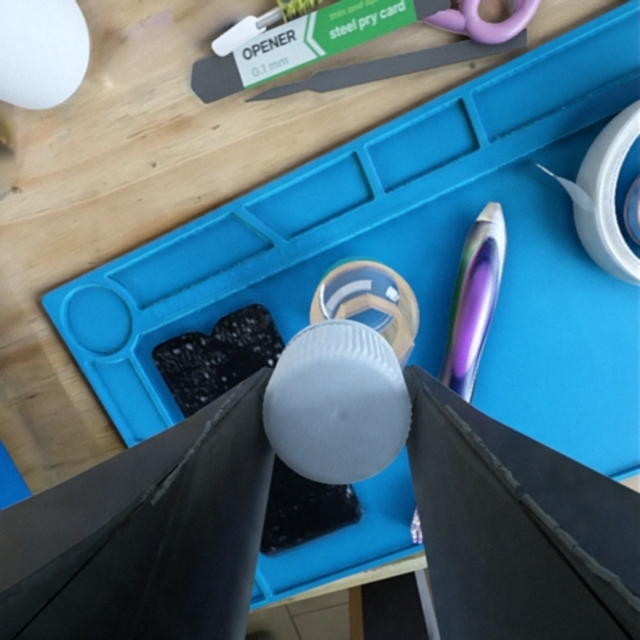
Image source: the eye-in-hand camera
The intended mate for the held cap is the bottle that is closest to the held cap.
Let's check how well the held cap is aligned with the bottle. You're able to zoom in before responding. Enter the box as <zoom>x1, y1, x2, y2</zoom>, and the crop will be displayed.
<zoom>220, 240, 480, 500</zoom>
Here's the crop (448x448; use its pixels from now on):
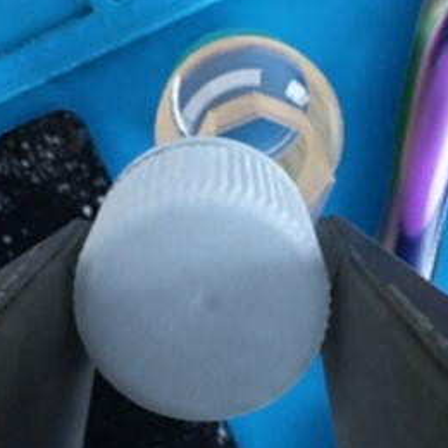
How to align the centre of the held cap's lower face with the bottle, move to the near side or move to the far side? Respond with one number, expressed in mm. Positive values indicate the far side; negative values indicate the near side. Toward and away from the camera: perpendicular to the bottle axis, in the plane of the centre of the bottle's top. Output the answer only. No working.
-1.1
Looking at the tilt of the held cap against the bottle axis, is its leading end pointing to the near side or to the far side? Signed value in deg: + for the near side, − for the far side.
+1
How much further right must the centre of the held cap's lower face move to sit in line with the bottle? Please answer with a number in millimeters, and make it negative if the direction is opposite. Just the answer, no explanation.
+10.5
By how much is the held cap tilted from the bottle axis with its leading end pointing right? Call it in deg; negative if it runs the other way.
+1
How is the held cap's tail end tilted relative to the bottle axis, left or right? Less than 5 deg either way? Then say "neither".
neither
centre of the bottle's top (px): [261, 180]
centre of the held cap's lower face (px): [203, 237]
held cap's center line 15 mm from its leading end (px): [201, 281]
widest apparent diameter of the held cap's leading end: 211 px
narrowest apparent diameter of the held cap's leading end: 196 px
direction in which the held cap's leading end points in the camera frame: [0.06, -0.24, 0.97]
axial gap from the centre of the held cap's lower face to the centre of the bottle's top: 22.9 mm
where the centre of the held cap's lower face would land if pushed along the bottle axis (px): [204, 193]
